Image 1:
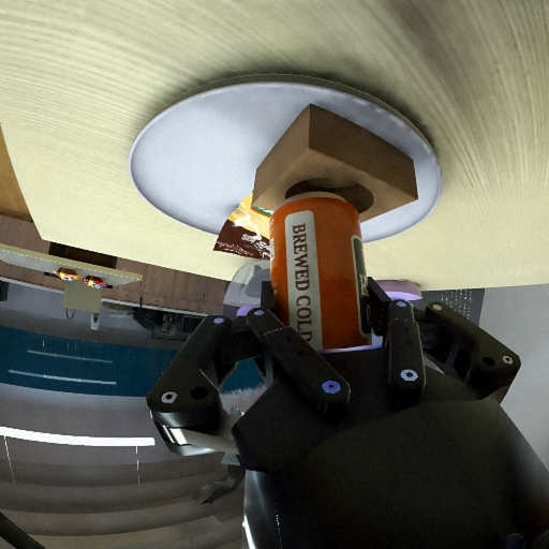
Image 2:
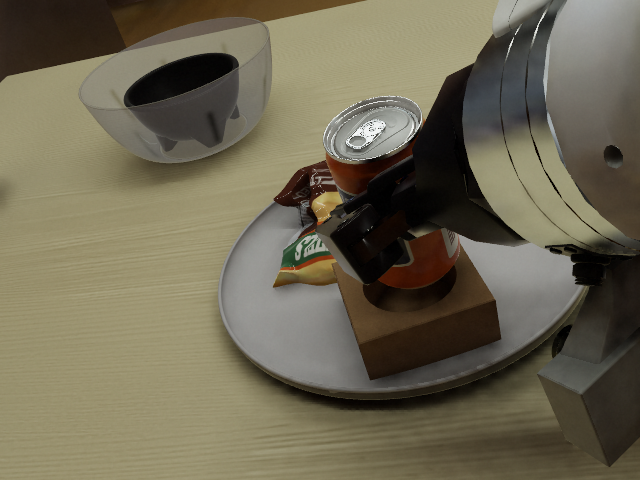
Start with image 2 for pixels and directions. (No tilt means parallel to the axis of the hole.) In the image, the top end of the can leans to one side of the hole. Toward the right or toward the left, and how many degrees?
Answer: Toward the left, 4°
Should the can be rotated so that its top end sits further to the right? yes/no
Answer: yes
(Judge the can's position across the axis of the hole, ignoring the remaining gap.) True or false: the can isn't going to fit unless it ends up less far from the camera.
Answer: True
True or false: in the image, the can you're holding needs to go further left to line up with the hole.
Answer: True
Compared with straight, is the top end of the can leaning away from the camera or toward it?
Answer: Toward
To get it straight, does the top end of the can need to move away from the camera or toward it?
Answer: Away
